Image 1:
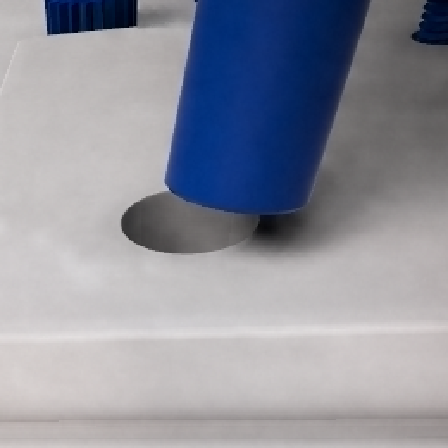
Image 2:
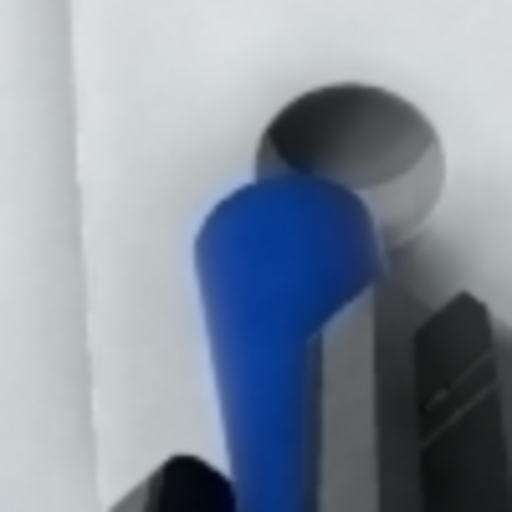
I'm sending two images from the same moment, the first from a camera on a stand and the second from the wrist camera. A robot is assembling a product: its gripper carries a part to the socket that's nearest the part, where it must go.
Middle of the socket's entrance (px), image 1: (188, 218)
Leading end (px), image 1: (234, 193)
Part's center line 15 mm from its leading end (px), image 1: (272, 39)
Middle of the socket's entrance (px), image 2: (350, 172)
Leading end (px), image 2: (285, 247)
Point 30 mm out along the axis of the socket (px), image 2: (347, 344)
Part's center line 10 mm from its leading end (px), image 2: (302, 318)
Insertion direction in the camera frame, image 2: [0.00, -0.35, 0.94]
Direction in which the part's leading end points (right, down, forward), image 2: [-0.17, -0.49, 0.86]
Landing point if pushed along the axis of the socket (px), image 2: (287, 217)
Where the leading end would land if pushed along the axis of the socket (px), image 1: (230, 238)
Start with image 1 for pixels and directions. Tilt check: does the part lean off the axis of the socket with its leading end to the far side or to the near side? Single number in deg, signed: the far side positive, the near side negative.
-11
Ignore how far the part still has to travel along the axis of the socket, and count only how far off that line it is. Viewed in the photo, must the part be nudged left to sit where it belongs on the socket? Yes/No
Yes
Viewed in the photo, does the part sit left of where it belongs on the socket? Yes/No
No
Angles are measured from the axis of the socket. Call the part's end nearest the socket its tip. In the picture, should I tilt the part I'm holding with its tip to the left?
No
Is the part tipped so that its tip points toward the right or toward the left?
Its tip points toward the left.
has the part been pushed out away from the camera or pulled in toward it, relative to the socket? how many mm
pulled in toward the camera, 5 mm
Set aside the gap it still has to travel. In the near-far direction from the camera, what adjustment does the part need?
Move it farther from the camera.
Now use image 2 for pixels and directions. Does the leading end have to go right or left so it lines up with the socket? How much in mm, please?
Right, 5 mm
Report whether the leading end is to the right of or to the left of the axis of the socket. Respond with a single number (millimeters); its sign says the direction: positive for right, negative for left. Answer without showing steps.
-5
